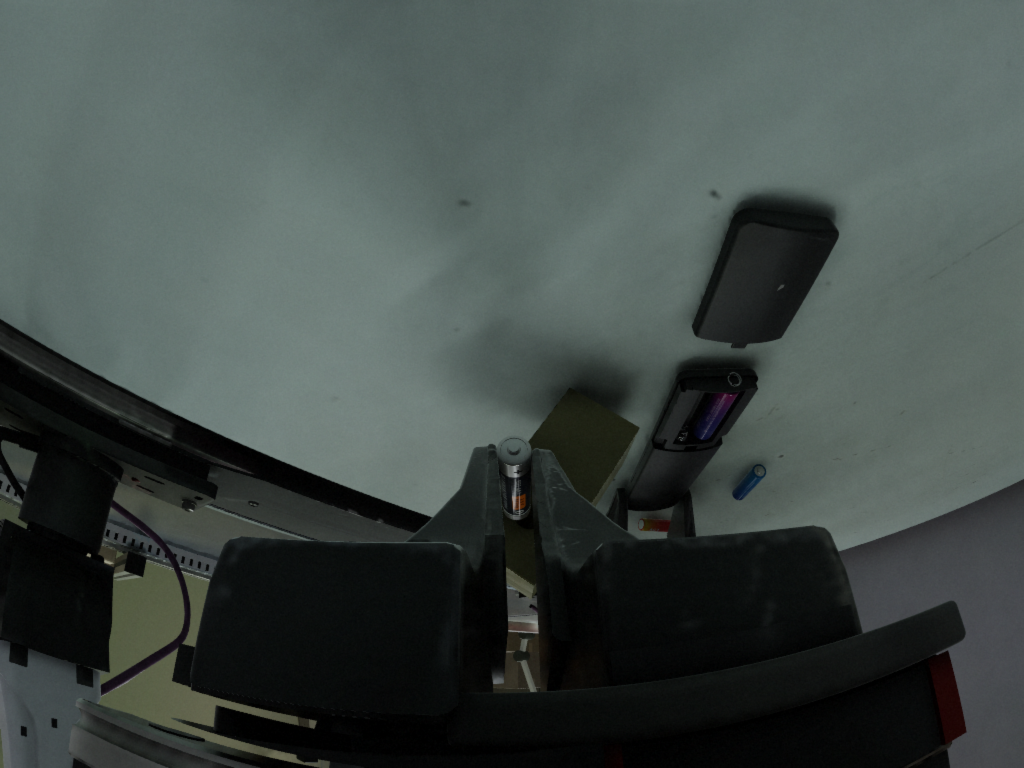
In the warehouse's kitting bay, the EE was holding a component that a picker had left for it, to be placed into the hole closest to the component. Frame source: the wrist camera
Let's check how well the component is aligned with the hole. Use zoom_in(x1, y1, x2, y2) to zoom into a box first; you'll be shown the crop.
zoom_in(470, 440, 580, 550)
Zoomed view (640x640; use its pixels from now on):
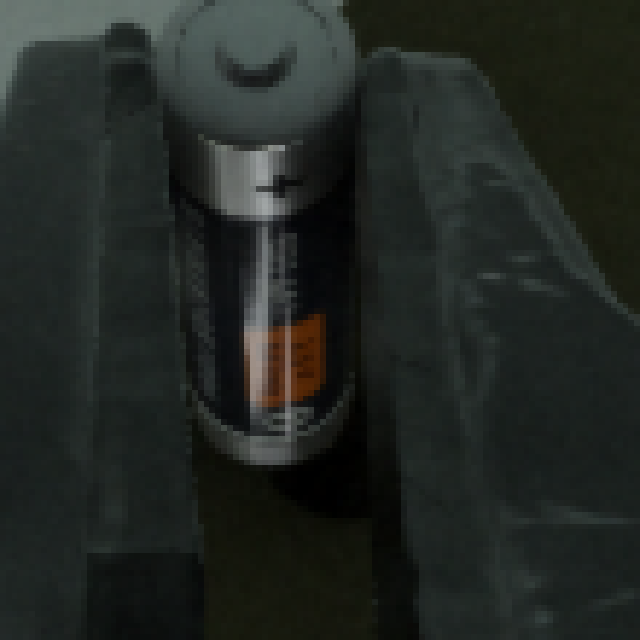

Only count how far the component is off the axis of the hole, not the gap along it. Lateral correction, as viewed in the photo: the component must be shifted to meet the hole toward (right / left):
Right

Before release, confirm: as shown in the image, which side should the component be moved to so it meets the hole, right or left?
Right

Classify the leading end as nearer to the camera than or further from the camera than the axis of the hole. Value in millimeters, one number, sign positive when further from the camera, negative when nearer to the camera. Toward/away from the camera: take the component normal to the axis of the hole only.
-0.4

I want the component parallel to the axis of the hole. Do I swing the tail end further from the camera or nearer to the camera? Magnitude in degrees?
Nearer, 5 degrees

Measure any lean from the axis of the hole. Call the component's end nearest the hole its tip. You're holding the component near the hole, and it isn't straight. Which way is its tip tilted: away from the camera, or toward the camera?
toward

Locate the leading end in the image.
[271, 395]

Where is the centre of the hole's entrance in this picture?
[349, 425]

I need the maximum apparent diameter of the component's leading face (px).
162 px

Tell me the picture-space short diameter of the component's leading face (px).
147 px

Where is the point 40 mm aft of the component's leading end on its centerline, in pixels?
[256, 81]

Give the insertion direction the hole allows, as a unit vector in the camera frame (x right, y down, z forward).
[0.01, 0.55, 0.84]

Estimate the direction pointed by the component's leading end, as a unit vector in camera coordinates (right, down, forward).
[0.03, 0.61, 0.79]

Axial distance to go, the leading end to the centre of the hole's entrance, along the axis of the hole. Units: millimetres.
6.9 mm

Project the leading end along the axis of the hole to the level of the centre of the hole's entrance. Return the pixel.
[271, 429]
